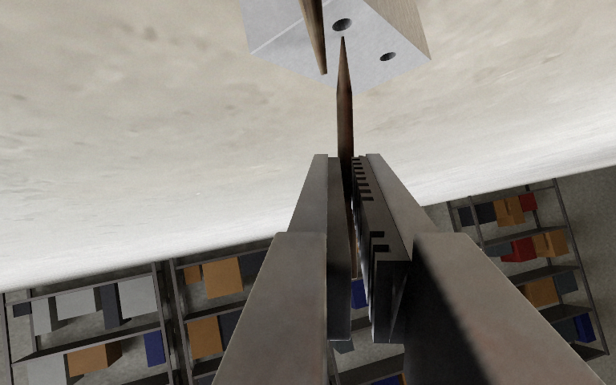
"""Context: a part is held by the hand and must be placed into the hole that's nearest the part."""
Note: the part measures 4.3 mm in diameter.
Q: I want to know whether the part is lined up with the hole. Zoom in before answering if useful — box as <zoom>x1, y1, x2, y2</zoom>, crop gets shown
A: <zoom>270, 0, 450, 180</zoom>
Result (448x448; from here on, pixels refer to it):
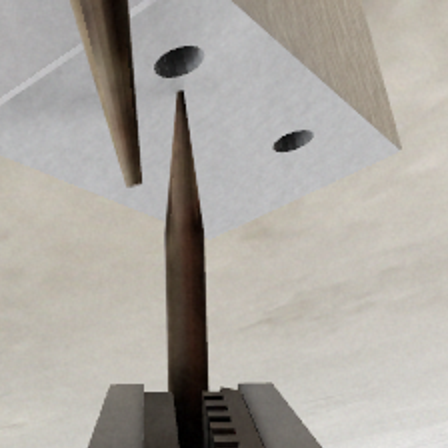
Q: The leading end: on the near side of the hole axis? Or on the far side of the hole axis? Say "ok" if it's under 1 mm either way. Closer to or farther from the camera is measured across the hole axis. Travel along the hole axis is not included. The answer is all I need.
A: Far side
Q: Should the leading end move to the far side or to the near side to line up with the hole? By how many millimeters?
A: Near side, 5.0 mm
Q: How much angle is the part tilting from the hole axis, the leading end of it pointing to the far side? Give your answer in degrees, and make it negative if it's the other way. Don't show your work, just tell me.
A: -1
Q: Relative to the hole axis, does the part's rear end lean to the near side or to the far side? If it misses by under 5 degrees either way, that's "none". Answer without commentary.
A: none
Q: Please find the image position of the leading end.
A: (180, 92)
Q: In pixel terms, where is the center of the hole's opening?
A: (179, 62)
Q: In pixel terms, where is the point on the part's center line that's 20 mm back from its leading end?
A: (185, 270)
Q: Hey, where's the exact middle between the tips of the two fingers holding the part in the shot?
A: (190, 442)
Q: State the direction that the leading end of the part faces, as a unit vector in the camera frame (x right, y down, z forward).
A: [-0.02, -1.00, 0.08]
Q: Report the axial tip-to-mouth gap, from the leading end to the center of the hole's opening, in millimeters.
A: 0.4 mm
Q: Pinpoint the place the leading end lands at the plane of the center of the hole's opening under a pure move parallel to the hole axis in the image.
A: (179, 88)
